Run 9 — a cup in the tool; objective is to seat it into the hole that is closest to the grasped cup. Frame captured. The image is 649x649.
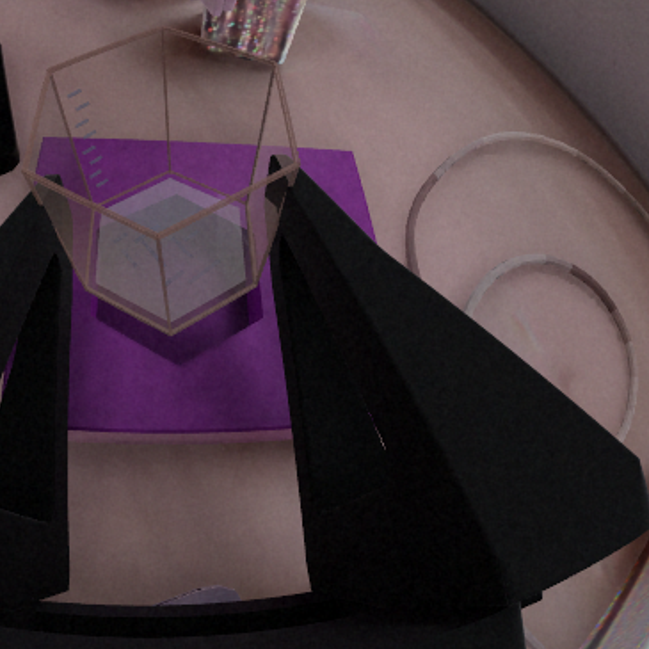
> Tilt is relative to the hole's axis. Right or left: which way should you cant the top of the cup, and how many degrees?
Right, 6 degrees
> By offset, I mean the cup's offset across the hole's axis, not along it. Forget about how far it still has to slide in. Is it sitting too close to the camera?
No
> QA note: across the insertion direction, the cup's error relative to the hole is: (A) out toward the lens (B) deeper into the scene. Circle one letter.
B
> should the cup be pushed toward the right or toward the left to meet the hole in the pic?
toward the right
